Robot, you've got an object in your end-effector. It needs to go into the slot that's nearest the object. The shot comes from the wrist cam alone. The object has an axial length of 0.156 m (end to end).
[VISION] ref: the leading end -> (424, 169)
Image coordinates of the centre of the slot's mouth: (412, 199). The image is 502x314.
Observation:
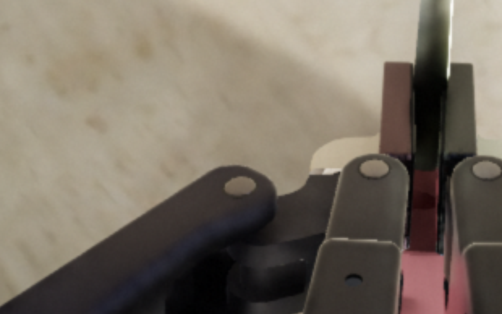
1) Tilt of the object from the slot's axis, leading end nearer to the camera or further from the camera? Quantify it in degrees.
6° nearer
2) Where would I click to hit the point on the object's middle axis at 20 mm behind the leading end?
(430, 83)
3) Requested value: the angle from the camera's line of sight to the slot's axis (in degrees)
49
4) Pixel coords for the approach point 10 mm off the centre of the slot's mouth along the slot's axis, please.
(415, 161)
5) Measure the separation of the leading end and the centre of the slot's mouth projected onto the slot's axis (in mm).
9.4
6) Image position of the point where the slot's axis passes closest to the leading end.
(414, 164)
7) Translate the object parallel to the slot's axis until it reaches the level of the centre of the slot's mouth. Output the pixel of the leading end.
(422, 205)
